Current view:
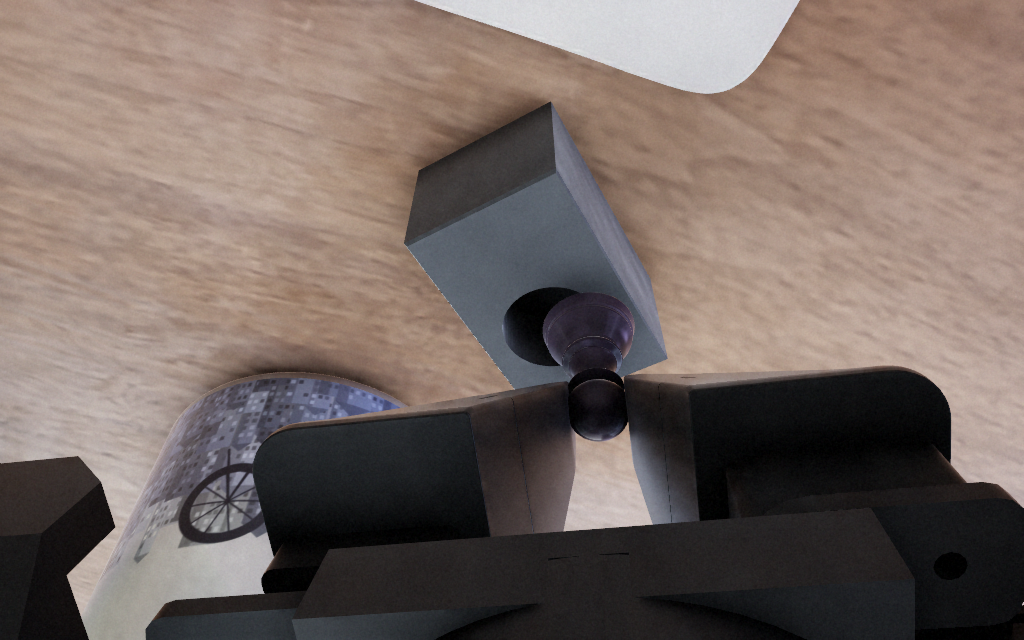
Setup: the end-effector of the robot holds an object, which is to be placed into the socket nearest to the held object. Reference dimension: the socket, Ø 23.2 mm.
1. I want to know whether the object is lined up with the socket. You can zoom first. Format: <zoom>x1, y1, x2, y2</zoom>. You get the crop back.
<zoom>430, 180, 720, 470</zoom>
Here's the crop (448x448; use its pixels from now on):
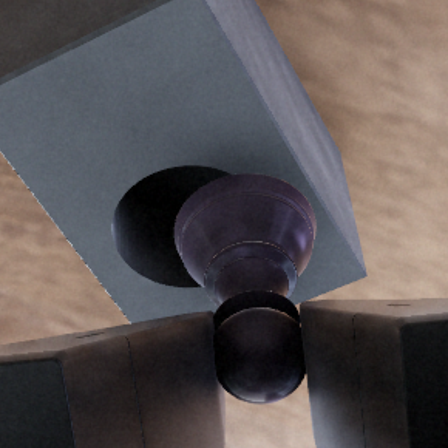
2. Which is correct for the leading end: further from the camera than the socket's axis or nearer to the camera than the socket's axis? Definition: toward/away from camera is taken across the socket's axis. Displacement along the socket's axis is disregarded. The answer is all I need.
nearer
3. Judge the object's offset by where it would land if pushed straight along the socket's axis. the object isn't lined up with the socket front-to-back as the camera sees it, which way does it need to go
back, away from the camera
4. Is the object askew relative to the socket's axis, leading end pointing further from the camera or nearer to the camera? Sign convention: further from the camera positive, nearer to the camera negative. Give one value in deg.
1
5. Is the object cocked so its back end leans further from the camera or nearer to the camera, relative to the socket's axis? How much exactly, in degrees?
1 degree nearer
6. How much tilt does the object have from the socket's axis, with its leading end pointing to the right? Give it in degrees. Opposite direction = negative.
0
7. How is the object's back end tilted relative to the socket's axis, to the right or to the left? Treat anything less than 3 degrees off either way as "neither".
neither
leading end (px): (244, 230)
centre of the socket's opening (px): (189, 228)
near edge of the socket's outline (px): (183, 165)
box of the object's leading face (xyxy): [174, 172, 315, 283]
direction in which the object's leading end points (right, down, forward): [0.00, -0.61, 0.80]
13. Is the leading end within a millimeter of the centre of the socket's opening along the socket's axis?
no
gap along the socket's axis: 0.7 cm
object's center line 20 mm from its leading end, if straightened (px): (255, 326)
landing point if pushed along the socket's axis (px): (241, 199)
